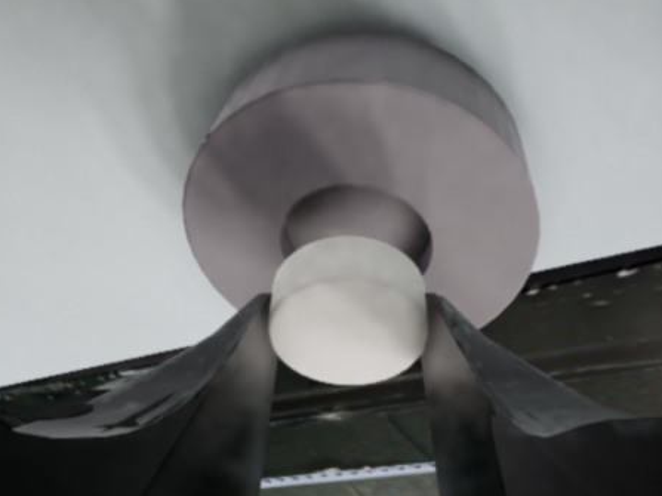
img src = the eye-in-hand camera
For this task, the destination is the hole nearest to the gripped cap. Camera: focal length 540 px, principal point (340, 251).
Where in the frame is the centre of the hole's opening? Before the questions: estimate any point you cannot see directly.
(355, 248)

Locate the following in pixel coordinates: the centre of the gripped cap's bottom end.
(348, 295)

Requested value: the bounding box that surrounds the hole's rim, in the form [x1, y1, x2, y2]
[279, 184, 432, 300]

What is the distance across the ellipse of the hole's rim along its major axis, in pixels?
154 px

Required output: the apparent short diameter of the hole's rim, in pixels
115 px

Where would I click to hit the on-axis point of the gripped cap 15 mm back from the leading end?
(347, 335)

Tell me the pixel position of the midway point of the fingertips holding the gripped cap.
(347, 293)

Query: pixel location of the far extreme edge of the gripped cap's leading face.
(341, 344)

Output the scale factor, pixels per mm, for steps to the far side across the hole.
2.5

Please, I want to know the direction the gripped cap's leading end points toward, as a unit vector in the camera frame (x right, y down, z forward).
[0.03, -0.64, 0.77]

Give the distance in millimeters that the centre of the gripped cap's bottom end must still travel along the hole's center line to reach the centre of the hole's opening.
17.9 mm

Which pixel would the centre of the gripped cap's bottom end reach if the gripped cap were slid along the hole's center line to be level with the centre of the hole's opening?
(355, 253)

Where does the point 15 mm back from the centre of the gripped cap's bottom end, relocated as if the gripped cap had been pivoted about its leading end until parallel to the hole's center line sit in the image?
(342, 336)

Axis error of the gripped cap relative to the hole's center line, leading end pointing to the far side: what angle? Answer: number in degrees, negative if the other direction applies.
2

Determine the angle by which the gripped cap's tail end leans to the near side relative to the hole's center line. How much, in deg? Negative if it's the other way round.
2

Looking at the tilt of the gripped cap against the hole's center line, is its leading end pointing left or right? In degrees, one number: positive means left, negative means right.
5

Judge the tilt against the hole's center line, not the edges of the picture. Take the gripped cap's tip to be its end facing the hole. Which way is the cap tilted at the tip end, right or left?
Left

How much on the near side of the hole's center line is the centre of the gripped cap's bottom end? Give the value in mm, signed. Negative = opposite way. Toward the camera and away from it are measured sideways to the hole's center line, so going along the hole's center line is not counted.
-2.2

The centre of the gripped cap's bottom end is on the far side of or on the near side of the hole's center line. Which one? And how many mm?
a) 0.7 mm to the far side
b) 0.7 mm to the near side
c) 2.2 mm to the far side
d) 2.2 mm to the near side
c
